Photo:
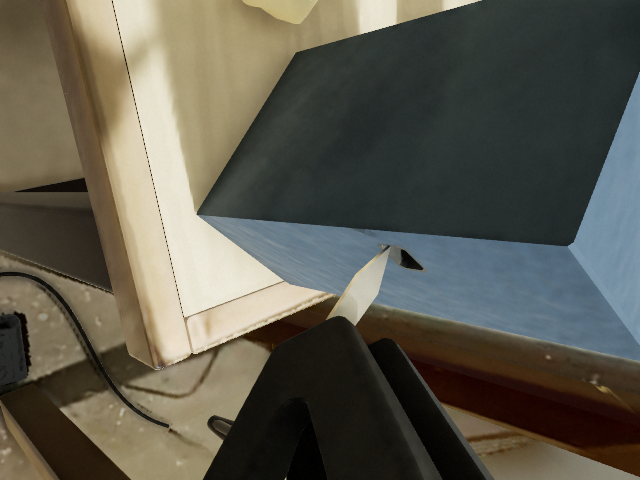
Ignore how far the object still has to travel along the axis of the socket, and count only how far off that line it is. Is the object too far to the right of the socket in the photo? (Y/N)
N
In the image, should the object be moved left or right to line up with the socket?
Right
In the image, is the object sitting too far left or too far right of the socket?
Left
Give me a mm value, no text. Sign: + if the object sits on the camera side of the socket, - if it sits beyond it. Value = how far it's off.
6
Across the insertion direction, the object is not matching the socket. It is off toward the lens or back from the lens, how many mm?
Toward the lens, 6 mm.
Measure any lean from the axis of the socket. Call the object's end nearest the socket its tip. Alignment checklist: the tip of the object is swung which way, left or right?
right
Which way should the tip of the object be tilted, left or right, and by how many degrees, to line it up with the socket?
Left, 6.5 degrees
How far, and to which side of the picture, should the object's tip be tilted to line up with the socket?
6.5° to the left
